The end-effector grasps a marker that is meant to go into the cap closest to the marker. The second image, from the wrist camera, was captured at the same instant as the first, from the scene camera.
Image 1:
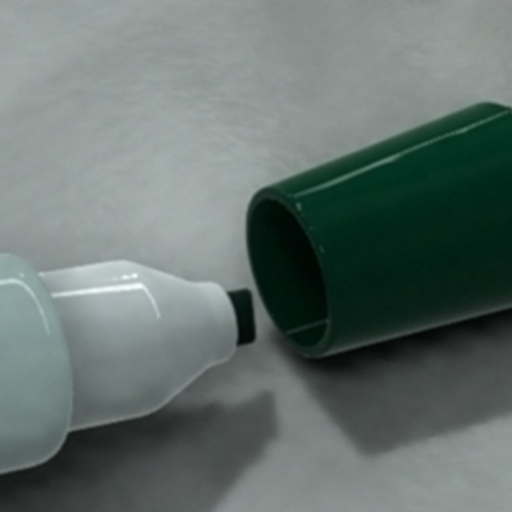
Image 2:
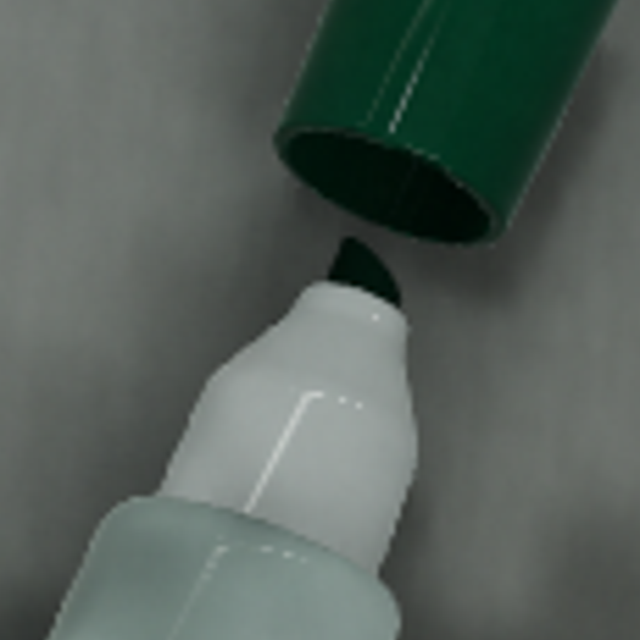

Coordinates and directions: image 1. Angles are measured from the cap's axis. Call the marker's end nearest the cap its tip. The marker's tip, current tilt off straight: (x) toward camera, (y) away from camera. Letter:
y
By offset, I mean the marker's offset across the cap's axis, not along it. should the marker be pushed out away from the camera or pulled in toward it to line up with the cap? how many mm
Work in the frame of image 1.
pulled in toward the camera, 1.0 mm
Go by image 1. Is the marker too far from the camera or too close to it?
Too far from the camera, by 1.0 mm.
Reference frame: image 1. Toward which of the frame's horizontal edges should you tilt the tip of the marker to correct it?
Toward the top edge
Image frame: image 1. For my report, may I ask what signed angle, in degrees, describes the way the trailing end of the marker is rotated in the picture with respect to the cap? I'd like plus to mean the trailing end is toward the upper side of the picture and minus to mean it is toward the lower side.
+7°
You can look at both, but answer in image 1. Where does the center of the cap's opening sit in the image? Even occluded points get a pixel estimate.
(287, 273)
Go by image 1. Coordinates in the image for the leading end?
(260, 311)
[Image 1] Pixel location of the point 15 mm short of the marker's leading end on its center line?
(103, 340)
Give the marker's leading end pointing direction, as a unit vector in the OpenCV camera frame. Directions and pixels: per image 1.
[0.90, -0.15, 0.40]
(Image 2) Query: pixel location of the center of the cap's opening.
(386, 189)
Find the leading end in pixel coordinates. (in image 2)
(364, 244)
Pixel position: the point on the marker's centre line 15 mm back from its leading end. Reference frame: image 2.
(281, 452)
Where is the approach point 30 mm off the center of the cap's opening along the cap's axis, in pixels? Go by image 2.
(182, 629)
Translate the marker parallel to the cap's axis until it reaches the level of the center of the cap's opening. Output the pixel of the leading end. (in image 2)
(383, 203)
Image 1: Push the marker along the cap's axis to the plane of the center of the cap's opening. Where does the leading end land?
(291, 301)
